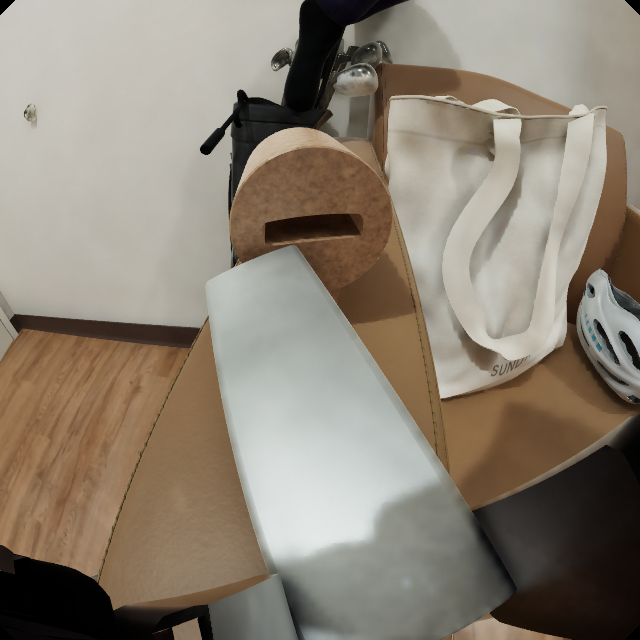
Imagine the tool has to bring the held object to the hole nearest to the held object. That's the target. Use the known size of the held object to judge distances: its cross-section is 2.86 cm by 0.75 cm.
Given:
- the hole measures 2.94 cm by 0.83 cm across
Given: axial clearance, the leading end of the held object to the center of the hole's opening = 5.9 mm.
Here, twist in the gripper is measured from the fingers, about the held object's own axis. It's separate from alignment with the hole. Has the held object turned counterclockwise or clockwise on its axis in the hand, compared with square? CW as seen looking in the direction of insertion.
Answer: Counterclockwise

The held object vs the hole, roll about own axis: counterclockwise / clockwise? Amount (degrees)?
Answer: Counterclockwise, 10.5°

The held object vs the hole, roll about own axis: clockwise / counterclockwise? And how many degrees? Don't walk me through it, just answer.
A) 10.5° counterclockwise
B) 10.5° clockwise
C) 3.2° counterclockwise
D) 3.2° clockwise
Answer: A

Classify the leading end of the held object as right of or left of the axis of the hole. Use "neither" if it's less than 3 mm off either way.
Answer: Left

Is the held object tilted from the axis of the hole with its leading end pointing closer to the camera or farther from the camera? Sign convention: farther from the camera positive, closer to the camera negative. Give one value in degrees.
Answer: 0.7

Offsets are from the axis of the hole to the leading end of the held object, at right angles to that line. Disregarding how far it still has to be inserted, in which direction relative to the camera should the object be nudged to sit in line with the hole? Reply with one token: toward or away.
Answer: toward

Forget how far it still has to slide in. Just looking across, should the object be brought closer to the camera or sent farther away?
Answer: closer

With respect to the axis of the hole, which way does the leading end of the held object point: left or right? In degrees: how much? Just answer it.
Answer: Left, 12.7°
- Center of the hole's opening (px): [313, 228]
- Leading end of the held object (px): [252, 270]
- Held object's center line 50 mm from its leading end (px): [311, 418]
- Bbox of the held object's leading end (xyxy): [205, 244, 300, 298]
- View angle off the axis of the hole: 25.4°
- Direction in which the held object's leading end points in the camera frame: [-0.35, -0.61, 0.71]
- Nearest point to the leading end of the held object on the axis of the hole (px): [316, 237]
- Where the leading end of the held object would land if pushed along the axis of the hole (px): [253, 260]
